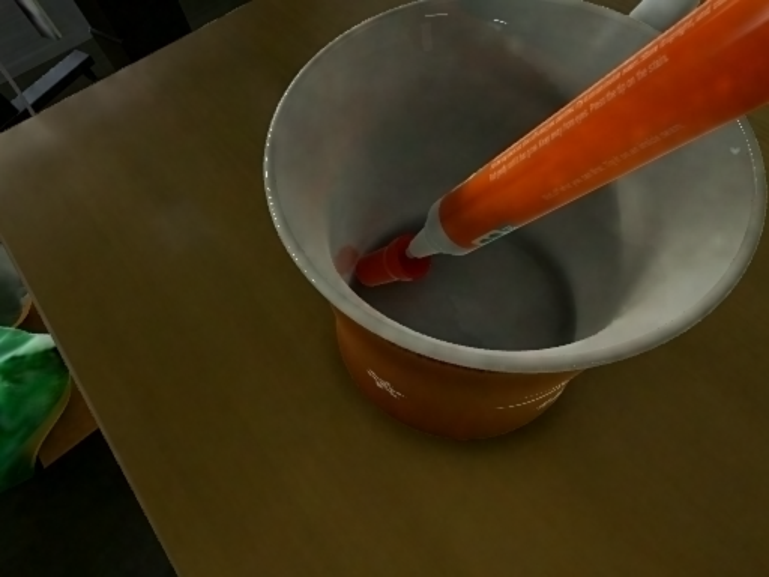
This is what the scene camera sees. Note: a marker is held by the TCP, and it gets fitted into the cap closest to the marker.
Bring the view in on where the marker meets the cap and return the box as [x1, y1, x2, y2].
[340, 180, 500, 340]
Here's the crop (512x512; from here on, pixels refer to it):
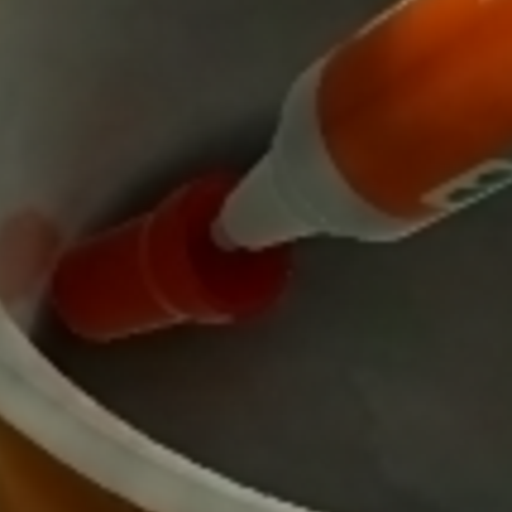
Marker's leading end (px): (223, 235)
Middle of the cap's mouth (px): (234, 244)

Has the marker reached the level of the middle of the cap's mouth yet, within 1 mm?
Yes

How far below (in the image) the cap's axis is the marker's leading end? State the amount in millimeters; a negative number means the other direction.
-1

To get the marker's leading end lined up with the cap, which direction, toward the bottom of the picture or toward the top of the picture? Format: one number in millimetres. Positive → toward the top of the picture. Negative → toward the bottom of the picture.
-1
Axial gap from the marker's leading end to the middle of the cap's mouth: 1 mm
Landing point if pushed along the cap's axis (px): (217, 237)
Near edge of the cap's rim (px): (188, 259)

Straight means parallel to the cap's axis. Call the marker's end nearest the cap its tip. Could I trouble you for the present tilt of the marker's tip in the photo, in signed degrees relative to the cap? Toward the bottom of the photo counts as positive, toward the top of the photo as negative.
+8°

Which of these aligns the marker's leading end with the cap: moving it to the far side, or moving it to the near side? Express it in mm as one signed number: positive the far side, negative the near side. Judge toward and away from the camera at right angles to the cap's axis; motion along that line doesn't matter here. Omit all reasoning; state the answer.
2

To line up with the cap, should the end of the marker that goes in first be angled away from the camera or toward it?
toward

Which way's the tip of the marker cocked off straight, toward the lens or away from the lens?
Away
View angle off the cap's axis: 41 degrees
